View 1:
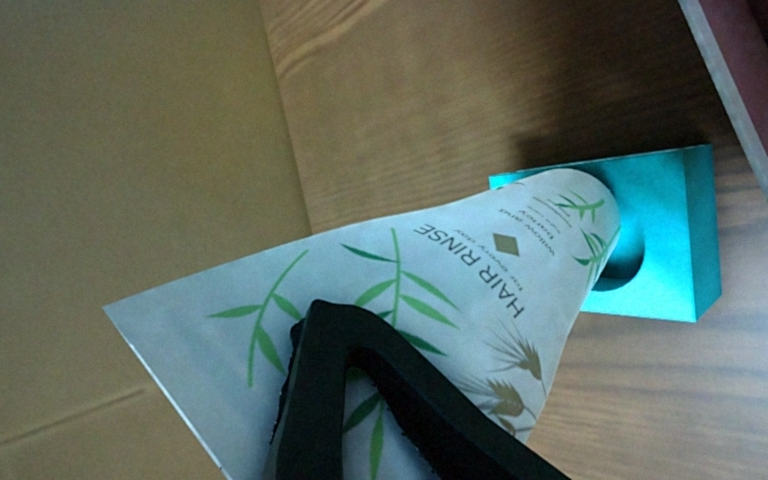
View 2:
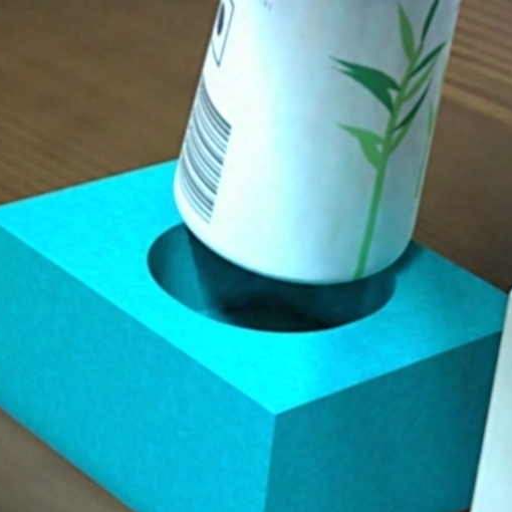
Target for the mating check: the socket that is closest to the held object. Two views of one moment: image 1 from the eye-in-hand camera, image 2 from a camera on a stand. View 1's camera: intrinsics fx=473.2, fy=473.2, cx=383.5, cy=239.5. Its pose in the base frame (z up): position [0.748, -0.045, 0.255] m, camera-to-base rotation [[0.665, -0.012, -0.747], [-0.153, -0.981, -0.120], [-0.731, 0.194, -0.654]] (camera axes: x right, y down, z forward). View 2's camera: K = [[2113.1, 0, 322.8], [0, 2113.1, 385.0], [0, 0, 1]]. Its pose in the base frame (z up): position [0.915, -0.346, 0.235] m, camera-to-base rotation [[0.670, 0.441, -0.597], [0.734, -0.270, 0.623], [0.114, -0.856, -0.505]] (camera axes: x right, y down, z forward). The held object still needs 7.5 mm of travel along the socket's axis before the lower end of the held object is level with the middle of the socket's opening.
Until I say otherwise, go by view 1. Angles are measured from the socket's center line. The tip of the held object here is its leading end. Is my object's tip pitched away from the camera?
Yes.
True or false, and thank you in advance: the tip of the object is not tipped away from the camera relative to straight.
False
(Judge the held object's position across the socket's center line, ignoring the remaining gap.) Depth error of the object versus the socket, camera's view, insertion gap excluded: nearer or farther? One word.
farther
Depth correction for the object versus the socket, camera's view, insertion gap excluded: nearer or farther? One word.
nearer
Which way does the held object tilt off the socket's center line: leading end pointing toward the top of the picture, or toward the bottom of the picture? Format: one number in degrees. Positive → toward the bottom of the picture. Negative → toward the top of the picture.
-6
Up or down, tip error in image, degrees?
Up 6°
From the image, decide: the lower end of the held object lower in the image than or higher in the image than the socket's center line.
higher
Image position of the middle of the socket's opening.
(586, 239)
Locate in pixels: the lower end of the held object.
(563, 221)
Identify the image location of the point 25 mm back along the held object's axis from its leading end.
(546, 233)
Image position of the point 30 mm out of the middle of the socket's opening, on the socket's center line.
(554, 252)
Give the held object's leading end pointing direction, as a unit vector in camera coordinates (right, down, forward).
[0.59, -0.24, 0.77]
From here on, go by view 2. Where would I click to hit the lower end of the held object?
(292, 210)
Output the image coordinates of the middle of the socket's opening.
(272, 268)
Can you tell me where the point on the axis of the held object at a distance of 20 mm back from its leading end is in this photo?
(311, 129)
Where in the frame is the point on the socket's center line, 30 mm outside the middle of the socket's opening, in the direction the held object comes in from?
(288, 129)
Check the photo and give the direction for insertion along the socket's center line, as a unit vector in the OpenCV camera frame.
[-0.11, 0.86, 0.50]
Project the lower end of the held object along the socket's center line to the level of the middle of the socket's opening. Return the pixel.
(288, 244)
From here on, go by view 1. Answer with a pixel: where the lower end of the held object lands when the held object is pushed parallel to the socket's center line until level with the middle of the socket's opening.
(571, 218)
